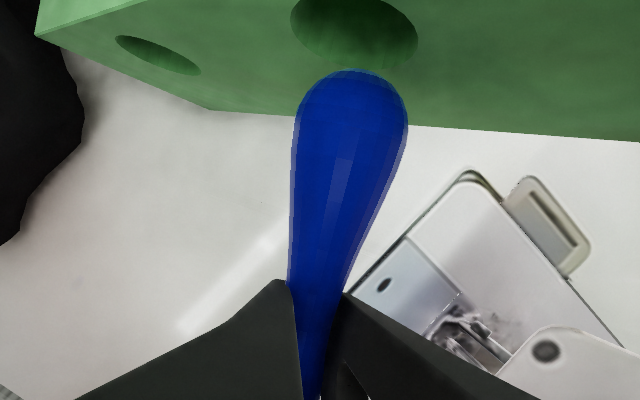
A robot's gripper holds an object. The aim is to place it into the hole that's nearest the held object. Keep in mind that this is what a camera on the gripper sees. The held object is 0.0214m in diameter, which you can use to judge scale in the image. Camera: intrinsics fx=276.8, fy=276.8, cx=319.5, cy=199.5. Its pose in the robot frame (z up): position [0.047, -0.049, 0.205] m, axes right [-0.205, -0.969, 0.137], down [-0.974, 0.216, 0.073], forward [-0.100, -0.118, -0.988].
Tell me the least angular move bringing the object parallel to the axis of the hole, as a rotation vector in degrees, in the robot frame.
[2, 5, -1]

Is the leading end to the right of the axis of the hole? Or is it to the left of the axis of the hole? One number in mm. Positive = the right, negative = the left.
3.5

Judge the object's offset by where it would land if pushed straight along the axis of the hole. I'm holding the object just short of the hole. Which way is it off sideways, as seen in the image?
Right.

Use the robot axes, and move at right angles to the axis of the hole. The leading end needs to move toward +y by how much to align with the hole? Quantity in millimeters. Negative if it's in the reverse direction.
3.1

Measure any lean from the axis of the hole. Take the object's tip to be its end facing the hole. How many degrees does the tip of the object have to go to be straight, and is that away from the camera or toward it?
6°, away from the camera

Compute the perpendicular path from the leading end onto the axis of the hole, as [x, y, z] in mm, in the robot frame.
[1.5, 3.1, -0.6]
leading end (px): (363, 72)
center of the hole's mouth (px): (352, 38)
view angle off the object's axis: 72°
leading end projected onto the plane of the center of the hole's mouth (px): (370, 42)
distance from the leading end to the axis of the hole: 3.5 mm
